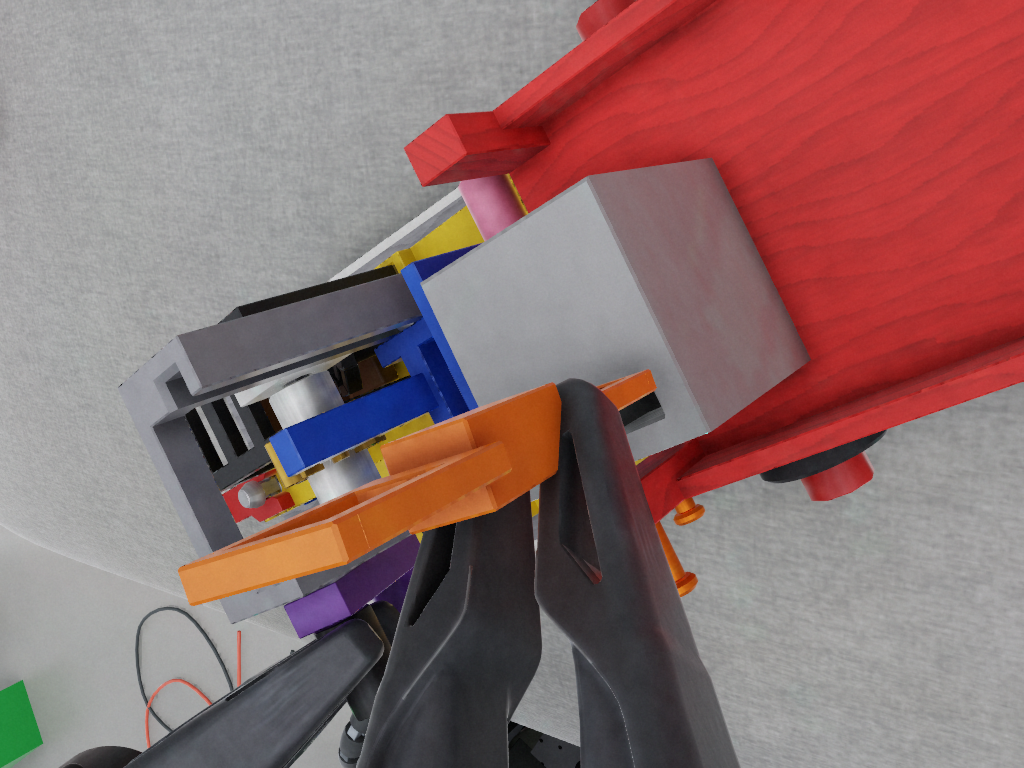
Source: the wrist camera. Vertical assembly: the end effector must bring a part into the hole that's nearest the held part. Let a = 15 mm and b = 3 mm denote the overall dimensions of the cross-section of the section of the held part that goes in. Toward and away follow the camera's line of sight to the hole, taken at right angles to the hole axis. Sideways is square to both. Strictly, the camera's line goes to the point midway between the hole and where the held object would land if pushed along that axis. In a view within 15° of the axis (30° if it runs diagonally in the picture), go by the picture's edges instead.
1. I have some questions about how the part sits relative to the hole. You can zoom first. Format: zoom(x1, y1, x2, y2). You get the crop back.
zoom(130, 50, 710, 630)
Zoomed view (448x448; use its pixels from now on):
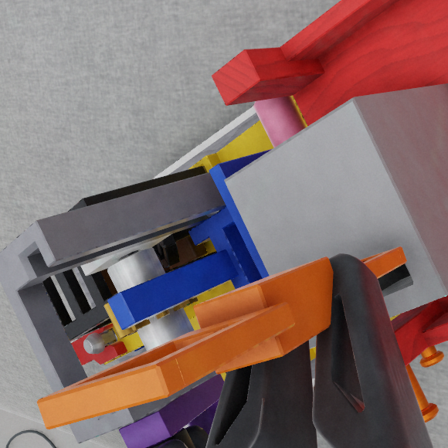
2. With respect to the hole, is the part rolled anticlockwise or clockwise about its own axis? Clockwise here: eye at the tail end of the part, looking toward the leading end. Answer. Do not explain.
clockwise
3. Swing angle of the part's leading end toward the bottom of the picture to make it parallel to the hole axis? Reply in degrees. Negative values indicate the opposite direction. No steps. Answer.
0
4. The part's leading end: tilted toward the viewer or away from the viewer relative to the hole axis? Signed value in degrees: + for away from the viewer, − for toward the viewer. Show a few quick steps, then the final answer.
If it were straight, the part would be seen about 33° from end-on
It's seen about 21° from end-on
Its tail end leans 33 - 21 = 12° toward the viewer, so its leading end points away from the viewer
So: 12
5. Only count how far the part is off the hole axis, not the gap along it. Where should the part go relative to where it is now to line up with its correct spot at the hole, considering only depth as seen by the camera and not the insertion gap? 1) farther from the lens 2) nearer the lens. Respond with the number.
1
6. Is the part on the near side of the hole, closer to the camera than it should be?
Yes
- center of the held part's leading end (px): [366, 266]
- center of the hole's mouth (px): [372, 286]
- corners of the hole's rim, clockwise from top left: [333, 289], [402, 258], [414, 284], [344, 312]
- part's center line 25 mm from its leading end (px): [310, 294]
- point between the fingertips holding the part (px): [303, 274]
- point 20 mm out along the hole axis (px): [317, 318]
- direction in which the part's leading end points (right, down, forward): [0.41, -0.15, 0.90]
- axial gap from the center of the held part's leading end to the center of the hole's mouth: 9.2 mm
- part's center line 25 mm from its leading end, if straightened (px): [286, 308]
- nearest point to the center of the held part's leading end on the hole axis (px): [348, 300]
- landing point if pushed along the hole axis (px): [389, 254]
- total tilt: 11 degrees
